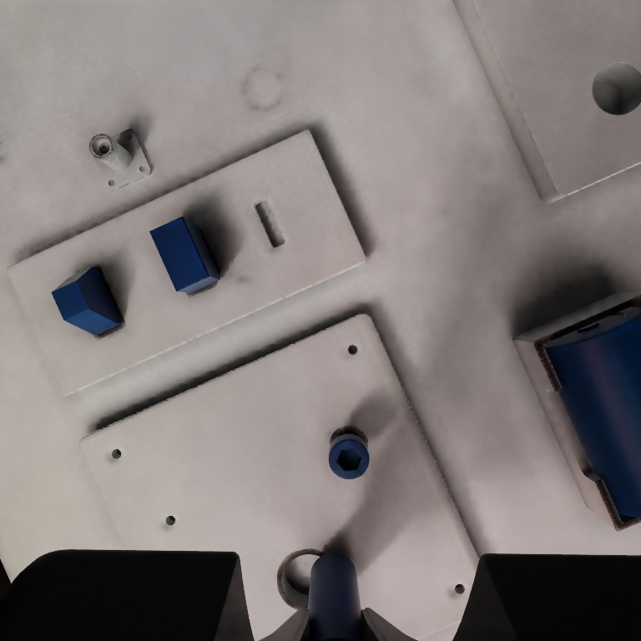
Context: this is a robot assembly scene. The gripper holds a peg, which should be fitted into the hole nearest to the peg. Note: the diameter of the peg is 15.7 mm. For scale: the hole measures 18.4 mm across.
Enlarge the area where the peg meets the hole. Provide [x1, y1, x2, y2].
[230, 471, 400, 641]
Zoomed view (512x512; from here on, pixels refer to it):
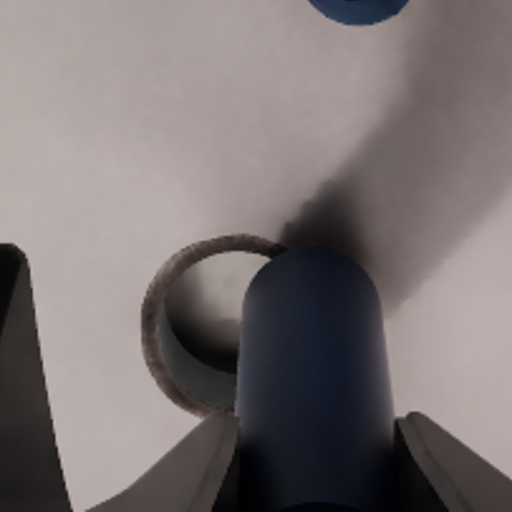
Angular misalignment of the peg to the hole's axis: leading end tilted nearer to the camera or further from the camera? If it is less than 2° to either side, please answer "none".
none
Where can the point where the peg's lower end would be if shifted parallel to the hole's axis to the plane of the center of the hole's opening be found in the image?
(311, 295)
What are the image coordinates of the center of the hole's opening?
(238, 331)
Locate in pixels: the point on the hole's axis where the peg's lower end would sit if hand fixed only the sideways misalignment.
(236, 351)
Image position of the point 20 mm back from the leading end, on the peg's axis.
(314, 410)
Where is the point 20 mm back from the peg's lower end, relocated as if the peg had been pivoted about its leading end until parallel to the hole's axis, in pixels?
(312, 414)
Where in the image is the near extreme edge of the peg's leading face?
(314, 244)
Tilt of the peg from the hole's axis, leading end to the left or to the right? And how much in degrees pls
Left, 1°
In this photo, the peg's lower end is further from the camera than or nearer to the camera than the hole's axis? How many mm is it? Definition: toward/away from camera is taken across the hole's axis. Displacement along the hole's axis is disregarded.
Nearer, 4.6 mm
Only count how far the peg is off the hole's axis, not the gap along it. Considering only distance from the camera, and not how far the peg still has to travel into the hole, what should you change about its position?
Move it farther from the camera
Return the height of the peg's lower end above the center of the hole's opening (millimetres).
4.5 mm
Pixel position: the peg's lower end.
(311, 314)
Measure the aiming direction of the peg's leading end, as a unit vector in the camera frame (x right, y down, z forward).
[0.01, 0.01, 1.00]
